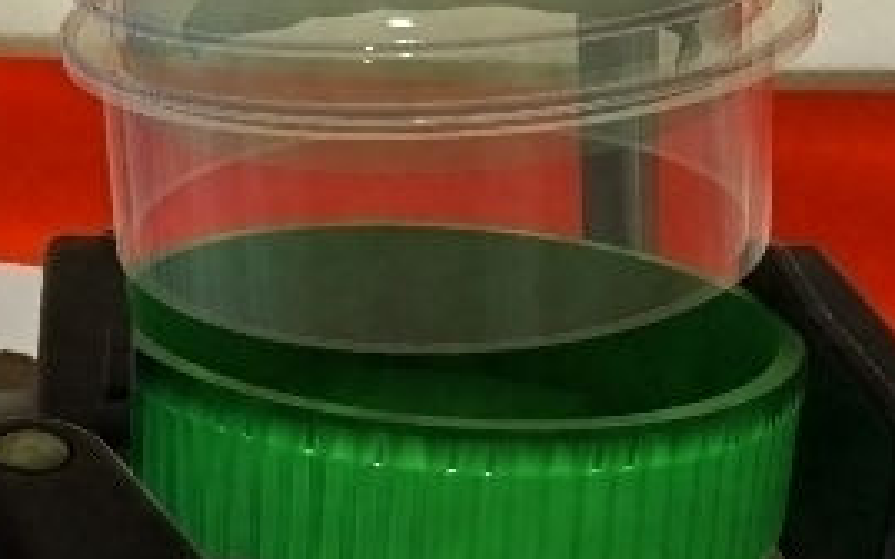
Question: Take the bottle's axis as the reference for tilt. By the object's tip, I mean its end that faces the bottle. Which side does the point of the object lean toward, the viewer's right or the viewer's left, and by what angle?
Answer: The viewer's right, 5°
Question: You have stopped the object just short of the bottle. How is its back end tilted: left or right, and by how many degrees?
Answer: Left, 5°
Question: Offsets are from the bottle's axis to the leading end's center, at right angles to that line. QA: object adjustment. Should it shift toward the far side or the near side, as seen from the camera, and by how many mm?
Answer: Near side, 10.6 mm
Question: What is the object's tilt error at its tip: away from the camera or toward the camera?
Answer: The tip is off by 7° away from the camera.
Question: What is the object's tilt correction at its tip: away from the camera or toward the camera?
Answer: The tip needs 7° toward the camera.
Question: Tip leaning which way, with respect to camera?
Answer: Away from the camera.
